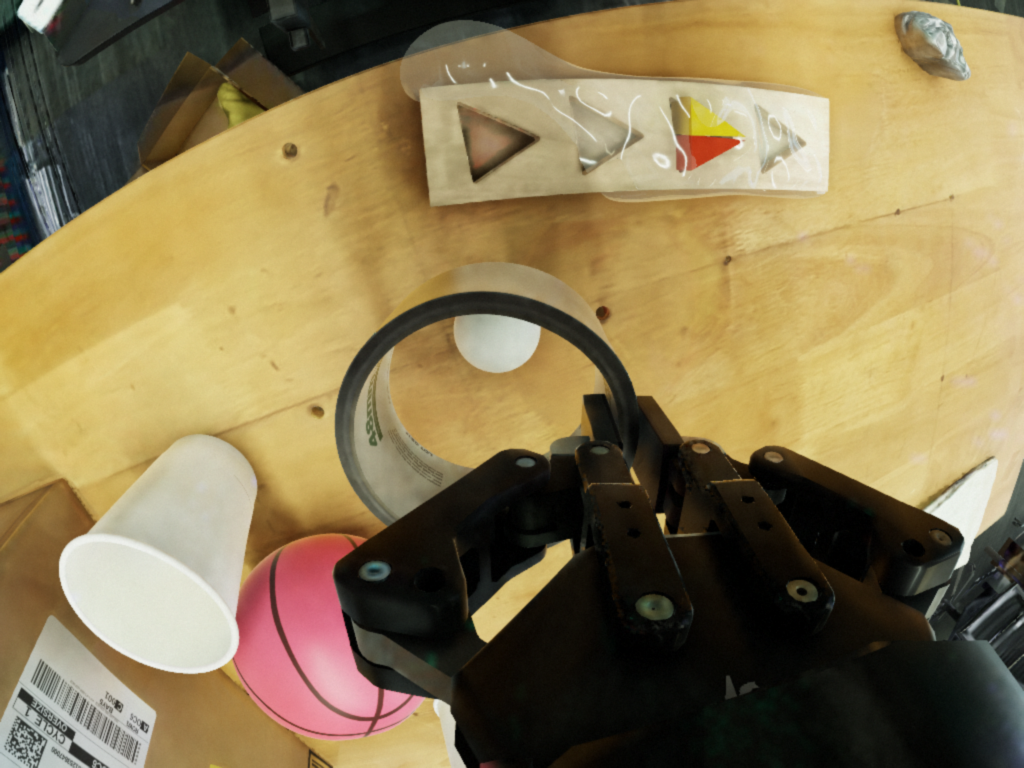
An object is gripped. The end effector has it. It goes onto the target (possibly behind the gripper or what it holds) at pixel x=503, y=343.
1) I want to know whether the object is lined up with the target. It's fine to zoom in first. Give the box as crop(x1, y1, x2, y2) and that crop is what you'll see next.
crop(350, 140, 710, 500)
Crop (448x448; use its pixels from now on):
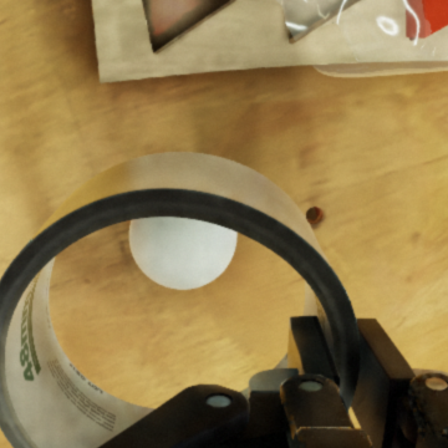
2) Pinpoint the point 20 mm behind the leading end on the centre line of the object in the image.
[169, 325]
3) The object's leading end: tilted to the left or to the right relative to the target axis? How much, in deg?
right, 9 degrees
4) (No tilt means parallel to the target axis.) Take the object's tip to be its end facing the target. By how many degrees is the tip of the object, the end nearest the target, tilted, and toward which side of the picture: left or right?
9° to the right
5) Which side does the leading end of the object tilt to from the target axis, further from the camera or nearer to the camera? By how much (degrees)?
further, 6 degrees
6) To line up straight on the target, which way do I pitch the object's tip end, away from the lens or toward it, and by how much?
Toward the lens, 6°
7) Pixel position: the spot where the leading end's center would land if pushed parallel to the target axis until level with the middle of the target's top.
[162, 263]
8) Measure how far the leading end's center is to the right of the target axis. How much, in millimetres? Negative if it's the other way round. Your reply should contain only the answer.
-10.1
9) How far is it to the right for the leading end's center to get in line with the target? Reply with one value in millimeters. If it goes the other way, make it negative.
+10.1
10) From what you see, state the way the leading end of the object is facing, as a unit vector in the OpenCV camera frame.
[0.02, -0.38, 0.92]
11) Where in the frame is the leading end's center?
[173, 298]
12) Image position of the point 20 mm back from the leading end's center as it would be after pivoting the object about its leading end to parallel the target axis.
[182, 327]
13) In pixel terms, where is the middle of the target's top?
[190, 253]
